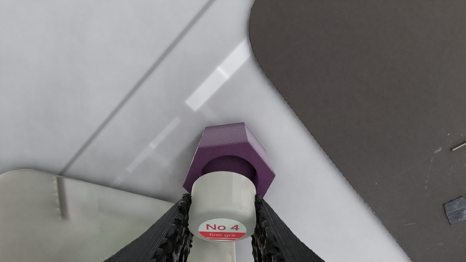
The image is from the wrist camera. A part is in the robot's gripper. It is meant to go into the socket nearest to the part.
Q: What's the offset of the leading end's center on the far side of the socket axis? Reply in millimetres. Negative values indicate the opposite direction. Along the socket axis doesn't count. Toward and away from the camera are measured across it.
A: -2.8
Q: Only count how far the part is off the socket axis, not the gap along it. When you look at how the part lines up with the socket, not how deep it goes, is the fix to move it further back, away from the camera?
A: Yes
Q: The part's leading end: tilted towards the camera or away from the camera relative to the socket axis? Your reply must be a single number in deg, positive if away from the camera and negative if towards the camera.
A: -20
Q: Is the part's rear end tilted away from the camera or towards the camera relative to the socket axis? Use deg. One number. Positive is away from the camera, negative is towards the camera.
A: 20
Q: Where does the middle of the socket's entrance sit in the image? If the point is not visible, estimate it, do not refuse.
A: x=228, y=181
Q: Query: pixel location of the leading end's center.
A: x=224, y=191
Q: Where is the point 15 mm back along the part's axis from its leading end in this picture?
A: x=222, y=221
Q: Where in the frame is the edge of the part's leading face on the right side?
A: x=255, y=192
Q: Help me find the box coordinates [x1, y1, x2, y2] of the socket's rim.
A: [199, 155, 258, 206]
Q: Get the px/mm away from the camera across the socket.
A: 1.6
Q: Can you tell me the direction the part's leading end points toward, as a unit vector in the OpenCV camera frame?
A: [0.01, -0.63, 0.77]
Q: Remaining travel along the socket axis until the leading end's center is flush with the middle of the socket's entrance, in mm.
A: 12.1 mm
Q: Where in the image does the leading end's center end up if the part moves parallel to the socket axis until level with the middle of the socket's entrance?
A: x=224, y=177
